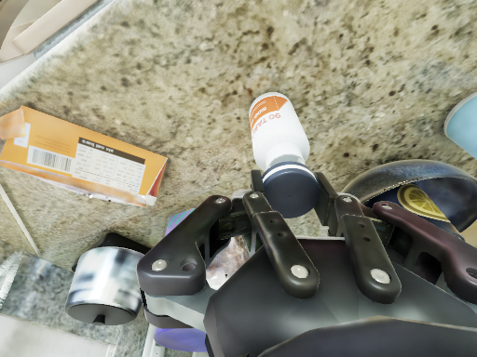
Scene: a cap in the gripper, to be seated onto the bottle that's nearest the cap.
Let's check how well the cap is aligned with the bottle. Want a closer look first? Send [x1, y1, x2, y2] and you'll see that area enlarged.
[220, 100, 340, 220]
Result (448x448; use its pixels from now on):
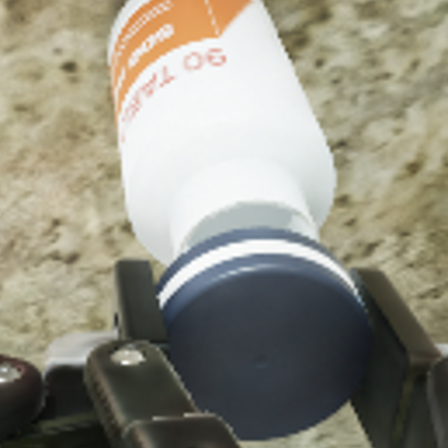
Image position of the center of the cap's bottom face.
[249, 316]
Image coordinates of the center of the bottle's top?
[247, 257]
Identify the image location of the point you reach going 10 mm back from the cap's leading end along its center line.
[257, 347]
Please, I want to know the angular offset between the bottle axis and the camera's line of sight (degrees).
41
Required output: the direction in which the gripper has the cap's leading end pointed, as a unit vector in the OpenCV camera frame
[0.03, -0.54, 0.84]
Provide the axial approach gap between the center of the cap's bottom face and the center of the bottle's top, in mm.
29
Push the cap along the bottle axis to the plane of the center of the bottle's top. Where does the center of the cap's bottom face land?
[226, 225]
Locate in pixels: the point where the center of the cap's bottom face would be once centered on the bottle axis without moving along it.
[272, 348]
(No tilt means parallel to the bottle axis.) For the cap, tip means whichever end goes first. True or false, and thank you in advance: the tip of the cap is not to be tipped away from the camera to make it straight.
True
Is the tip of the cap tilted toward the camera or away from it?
away
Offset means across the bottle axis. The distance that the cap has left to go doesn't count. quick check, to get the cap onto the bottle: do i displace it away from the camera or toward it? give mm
away from the camera, 10 mm
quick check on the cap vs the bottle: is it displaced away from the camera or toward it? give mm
toward the camera, 10 mm
